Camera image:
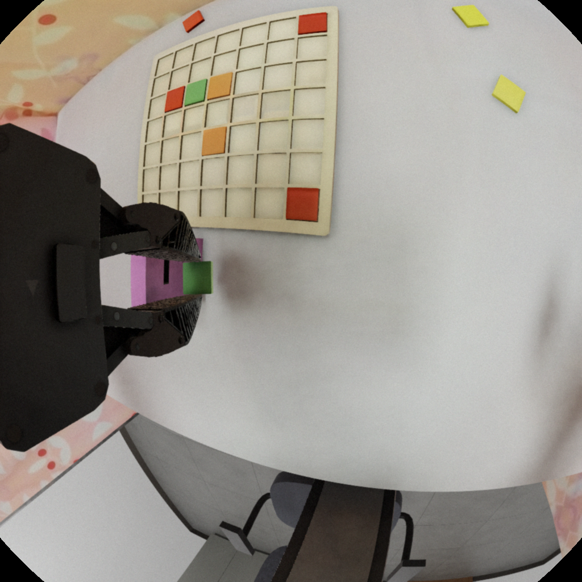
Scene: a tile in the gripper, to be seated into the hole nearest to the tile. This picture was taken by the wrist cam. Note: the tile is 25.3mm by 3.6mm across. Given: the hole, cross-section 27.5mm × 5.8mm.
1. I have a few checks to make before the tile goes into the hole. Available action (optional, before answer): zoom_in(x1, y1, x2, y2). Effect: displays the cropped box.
zoom_in(140, 220, 240, 320)
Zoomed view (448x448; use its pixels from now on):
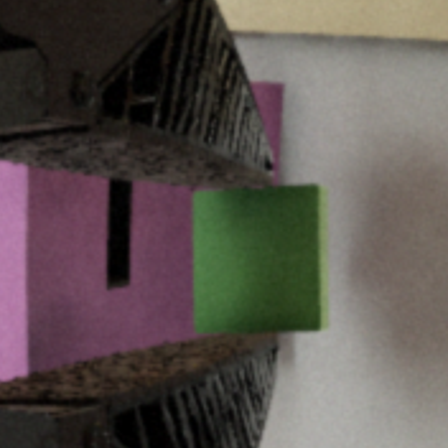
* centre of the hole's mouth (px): (119, 208)
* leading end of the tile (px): (198, 262)
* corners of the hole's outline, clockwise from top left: (111, 133), (133, 132), (129, 279), (107, 283)
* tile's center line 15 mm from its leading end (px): (271, 259)
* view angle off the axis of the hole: 45°
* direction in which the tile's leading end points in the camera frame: [-0.99, 0.02, 0.12]
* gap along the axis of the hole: 17.3 mm
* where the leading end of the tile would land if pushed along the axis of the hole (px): (131, 250)
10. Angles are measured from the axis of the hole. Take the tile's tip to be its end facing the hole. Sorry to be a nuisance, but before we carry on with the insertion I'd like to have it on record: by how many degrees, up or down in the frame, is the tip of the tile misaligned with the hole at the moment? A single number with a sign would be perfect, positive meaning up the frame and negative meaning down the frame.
-10°
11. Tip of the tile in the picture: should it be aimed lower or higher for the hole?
higher
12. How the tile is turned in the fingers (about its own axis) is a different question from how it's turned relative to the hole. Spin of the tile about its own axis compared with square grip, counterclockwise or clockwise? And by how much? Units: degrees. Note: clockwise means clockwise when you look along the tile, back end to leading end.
clockwise, 2°
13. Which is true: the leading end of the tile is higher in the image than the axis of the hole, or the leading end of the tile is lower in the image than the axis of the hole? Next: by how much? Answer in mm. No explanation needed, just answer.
lower, 7.5 mm
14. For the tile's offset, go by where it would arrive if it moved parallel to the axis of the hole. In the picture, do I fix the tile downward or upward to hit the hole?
Fix it upward in the picture.
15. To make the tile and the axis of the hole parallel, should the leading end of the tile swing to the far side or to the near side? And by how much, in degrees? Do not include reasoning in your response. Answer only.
far side, 10°
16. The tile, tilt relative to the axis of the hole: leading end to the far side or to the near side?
near side
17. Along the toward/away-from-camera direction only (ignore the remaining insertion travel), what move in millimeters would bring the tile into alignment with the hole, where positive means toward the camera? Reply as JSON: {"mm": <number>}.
{"mm": 5.1}
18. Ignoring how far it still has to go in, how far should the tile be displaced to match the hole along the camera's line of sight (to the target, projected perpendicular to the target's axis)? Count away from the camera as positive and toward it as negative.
-5.1 mm
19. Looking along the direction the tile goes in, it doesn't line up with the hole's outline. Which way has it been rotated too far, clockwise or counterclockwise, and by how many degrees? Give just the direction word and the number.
clockwise 8
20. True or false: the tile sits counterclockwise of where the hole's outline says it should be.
False.
